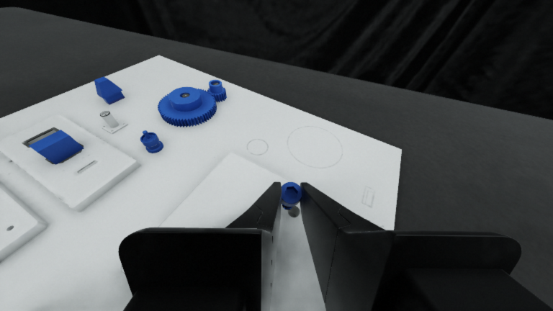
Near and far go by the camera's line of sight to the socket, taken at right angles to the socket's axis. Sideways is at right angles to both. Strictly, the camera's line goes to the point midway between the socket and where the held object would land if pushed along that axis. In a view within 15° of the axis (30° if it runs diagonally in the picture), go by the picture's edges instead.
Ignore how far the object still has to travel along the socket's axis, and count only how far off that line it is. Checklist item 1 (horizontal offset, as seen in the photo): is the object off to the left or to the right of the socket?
Left
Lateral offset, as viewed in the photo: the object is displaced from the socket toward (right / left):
Left
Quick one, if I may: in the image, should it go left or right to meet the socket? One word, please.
right
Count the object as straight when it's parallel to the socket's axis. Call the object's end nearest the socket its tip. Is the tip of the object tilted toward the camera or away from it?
away
